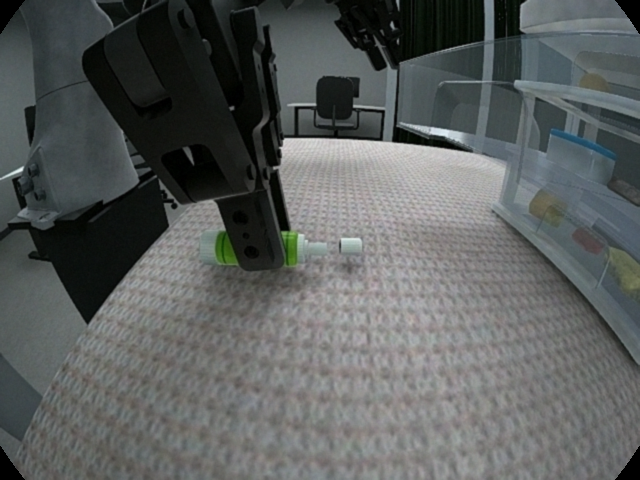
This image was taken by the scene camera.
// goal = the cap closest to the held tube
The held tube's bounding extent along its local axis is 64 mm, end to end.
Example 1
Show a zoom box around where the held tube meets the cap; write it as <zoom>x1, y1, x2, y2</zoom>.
<zoom>260, 200, 360, 300</zoom>
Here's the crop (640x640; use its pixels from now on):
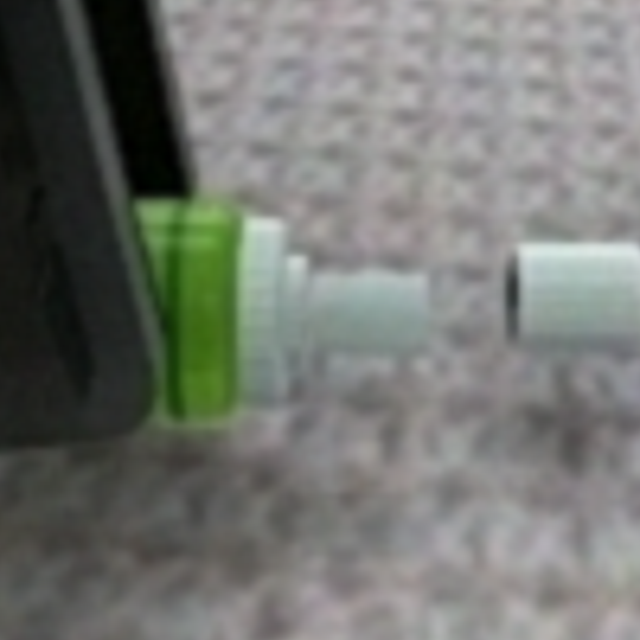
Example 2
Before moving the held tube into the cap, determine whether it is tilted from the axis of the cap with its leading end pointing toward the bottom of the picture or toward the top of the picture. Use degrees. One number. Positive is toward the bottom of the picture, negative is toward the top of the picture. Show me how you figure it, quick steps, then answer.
Leading end at (426, 316)
10 mm back along its center line: (298, 314)
If it were straight, that would be at (298, 314)
The difference has a component of 0.2 px toward the bottom of the picture
At about 12.8 px/mm, that's 0.2 / 12.8 = 0.0 mm
Its back end leans asin(0.0 / 10) = 0° that way
=> 0
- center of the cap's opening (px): (512, 298)
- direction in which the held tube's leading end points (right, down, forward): [1.00, 0.01, 0.01]
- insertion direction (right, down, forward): [1.00, 0.01, 0.02]
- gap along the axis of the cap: 7.8 mm
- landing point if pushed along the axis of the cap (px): (525, 317)
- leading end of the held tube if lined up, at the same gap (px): (421, 297)
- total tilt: 1°
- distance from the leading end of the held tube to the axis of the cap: 10.7 mm
